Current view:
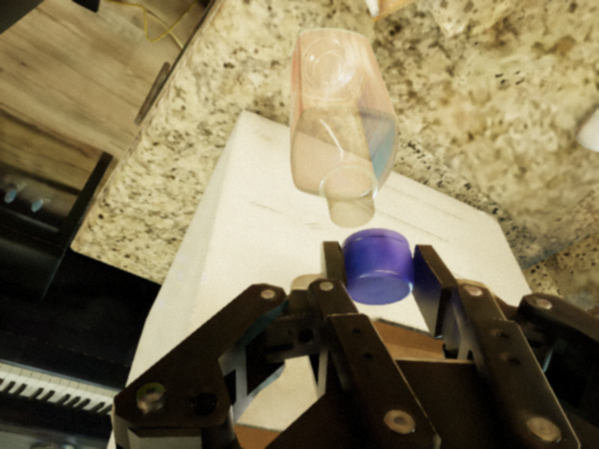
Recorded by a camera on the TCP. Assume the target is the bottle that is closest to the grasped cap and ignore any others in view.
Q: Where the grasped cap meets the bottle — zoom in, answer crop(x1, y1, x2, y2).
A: crop(270, 160, 450, 340)
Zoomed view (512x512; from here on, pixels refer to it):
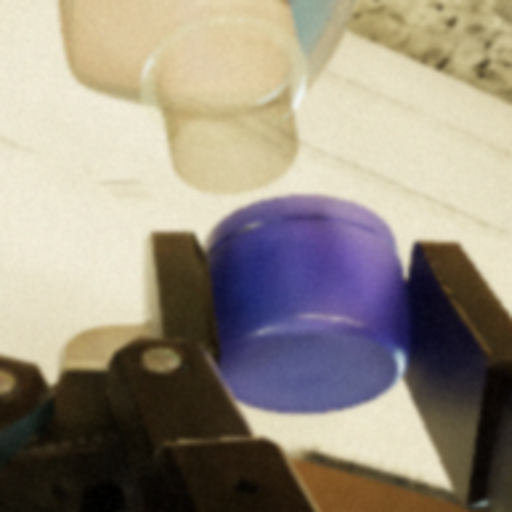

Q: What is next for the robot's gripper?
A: Swing the grasped cap's tail end 5° to the right and 7° toward the viewer, pivoting on its leading end. Move the grasped cap 7 mm to the left and 7 mm away from the viewer. Then guide it straight on.
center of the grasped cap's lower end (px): [296, 249]
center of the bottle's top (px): [234, 152]
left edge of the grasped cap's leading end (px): [200, 257]
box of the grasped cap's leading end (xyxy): [200, 191, 395, 299]
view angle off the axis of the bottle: 45°
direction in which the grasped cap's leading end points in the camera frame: [0.04, -0.80, 0.60]
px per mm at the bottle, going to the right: 5.6
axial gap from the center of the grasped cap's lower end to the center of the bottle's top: 31 mm
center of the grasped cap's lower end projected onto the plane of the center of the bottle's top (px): [270, 115]
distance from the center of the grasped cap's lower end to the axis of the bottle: 10 mm
